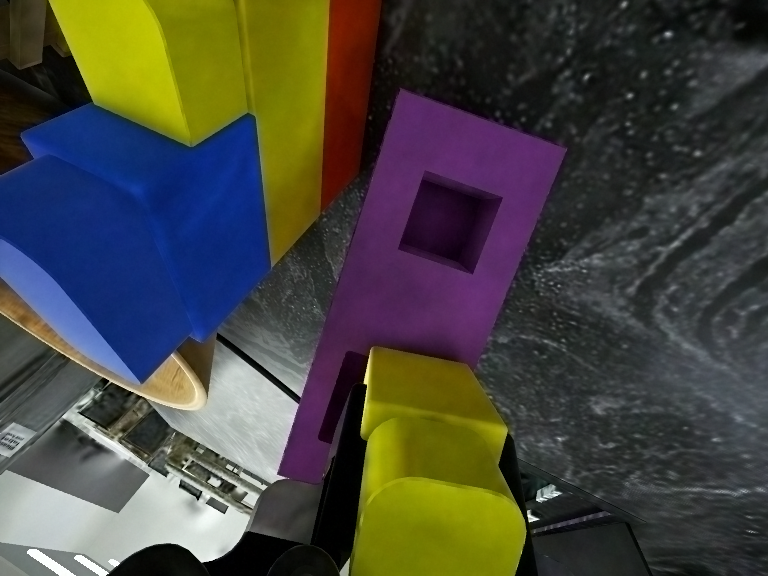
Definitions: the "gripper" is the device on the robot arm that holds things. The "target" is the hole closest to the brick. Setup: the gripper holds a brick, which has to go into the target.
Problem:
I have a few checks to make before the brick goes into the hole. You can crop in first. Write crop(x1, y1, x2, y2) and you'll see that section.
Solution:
crop(180, 136, 620, 576)
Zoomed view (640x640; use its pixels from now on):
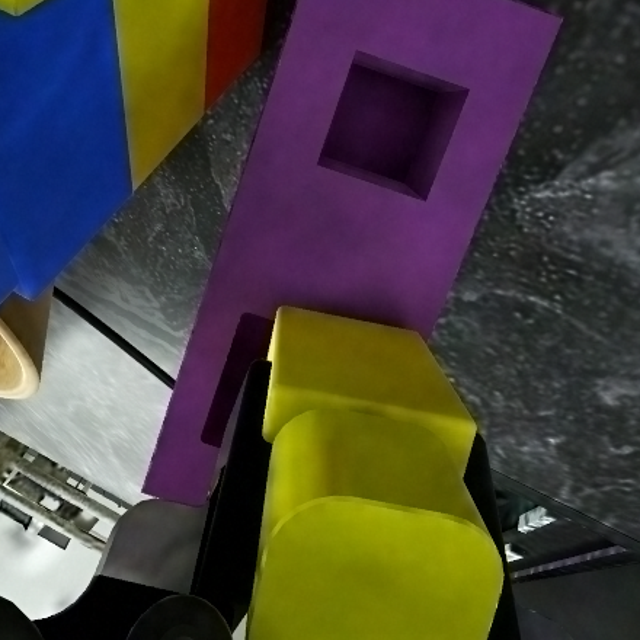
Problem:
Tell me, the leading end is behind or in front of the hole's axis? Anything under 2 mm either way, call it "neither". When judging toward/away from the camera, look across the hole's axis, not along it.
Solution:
In front
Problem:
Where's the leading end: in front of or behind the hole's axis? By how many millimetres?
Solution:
6 mm in front
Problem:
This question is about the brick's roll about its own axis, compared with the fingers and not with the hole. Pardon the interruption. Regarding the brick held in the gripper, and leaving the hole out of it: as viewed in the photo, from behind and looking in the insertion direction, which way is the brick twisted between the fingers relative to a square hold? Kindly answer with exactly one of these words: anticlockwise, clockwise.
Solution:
anticlockwise
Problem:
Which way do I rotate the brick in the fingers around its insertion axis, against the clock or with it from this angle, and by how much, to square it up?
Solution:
With the clock, 9°
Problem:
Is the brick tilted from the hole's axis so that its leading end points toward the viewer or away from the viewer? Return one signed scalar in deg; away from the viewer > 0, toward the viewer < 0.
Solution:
2
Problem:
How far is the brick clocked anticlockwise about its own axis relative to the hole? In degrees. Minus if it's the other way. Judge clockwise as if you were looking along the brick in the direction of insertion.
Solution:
7
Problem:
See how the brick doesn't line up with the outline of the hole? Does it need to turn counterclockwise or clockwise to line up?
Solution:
clockwise
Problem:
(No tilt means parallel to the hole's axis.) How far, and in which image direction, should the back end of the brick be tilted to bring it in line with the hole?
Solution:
2° to the left
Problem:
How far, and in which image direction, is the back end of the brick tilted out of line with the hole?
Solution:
2° to the right
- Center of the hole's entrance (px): (291, 400)
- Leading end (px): (334, 385)
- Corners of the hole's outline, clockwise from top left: (242, 310), (388, 358), (337, 485), (198, 441)
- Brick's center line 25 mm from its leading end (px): (345, 451)
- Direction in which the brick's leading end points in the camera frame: [-0.01, -0.16, 0.99]
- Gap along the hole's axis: 5 mm
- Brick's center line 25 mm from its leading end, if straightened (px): (340, 456)
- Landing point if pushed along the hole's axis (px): (333, 375)
